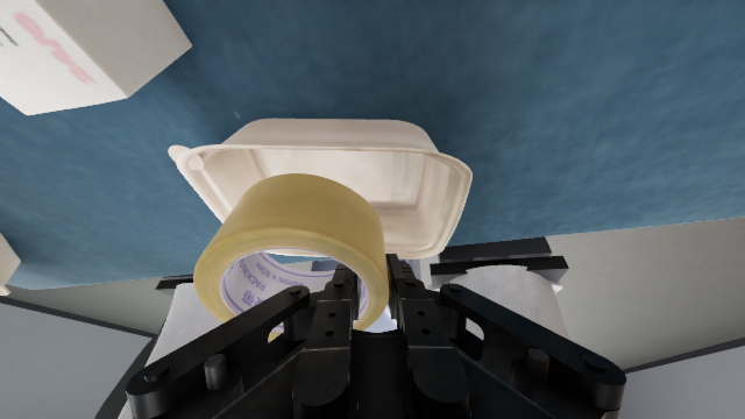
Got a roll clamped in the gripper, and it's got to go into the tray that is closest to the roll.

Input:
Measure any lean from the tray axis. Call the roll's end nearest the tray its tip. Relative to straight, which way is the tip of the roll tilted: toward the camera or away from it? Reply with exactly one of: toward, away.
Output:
away
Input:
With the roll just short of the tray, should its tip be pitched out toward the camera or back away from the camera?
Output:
Out toward the camera
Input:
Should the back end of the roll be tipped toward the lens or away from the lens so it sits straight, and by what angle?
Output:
Away from the lens, 16°
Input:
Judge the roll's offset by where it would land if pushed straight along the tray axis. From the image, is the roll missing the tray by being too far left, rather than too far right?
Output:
Yes
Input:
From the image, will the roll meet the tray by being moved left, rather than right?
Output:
No
